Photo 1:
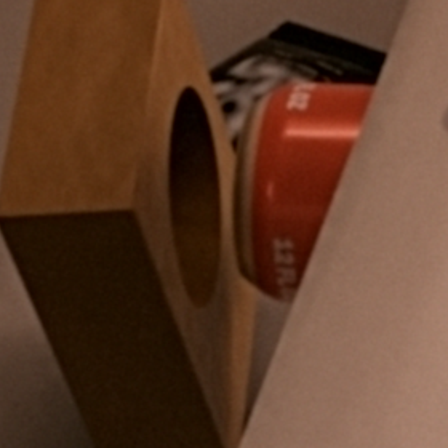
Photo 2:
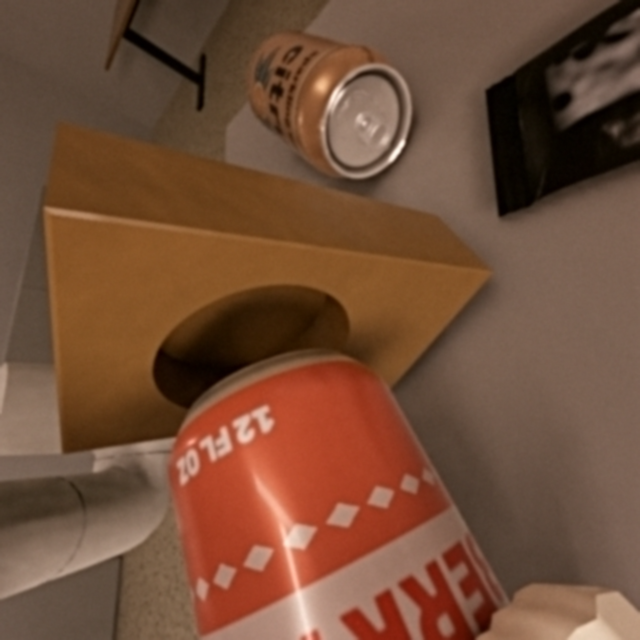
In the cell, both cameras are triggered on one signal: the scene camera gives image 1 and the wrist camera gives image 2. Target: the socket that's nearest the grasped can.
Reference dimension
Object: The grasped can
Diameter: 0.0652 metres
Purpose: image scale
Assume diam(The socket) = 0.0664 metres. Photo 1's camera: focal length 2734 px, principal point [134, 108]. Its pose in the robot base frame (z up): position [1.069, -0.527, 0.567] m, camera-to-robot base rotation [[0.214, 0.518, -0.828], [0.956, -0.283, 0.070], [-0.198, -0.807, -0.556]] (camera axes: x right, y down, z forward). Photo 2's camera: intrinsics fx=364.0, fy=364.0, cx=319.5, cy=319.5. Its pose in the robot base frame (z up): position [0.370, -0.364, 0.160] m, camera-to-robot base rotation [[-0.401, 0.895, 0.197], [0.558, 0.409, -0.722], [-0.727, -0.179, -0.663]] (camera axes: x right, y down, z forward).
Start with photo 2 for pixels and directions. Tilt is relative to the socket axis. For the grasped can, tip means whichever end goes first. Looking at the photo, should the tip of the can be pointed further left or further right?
It should be pointed further right.
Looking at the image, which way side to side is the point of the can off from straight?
Left
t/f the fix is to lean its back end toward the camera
true
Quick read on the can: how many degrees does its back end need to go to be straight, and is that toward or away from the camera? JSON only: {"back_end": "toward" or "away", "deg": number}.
{"back_end": "toward", "deg": 6}
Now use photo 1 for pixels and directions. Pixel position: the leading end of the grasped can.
[249, 190]
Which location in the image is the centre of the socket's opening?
[196, 197]
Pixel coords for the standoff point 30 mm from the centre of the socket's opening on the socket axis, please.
[295, 191]
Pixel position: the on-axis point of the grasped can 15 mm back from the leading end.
[299, 193]
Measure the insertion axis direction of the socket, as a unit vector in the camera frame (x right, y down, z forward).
[-0.97, 0.06, 0.25]
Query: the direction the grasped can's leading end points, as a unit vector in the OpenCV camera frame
[-0.97, -0.05, 0.24]
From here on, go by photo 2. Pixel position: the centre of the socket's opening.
[260, 358]
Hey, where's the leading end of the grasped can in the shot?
[272, 397]
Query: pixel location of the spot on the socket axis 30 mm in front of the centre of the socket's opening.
[287, 439]
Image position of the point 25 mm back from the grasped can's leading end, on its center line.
[302, 477]
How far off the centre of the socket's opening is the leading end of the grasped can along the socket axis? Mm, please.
16.3 mm
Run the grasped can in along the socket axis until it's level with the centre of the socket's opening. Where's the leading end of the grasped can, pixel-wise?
[258, 356]
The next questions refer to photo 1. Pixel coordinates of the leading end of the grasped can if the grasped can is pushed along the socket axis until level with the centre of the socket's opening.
[195, 193]
